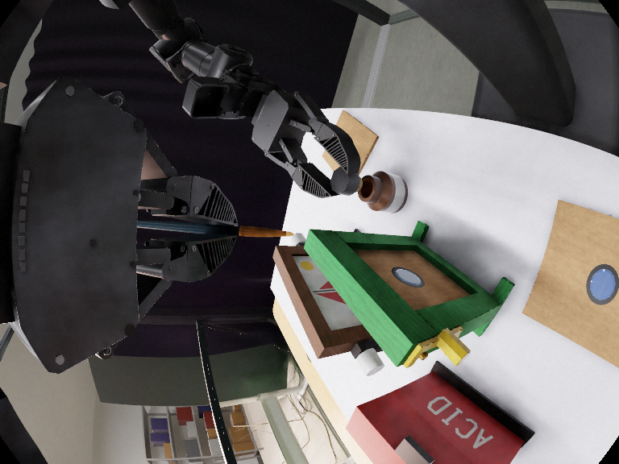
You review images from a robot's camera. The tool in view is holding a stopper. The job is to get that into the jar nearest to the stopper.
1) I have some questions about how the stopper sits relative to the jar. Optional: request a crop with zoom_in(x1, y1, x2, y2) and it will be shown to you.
zoom_in(320, 120, 420, 220)
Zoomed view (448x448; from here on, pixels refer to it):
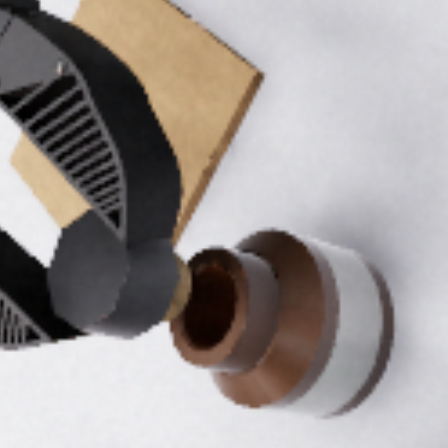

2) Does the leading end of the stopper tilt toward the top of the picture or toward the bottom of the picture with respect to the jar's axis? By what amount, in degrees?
Down, 1°

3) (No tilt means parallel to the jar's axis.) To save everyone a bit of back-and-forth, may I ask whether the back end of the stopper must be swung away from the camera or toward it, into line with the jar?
Away
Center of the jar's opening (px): (206, 306)
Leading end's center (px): (165, 287)
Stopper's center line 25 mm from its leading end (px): (97, 271)
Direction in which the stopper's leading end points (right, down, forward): [0.81, 0.05, 0.58]
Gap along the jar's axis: 13.7 mm
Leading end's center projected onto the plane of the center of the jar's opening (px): (204, 295)
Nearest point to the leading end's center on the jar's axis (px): (168, 298)
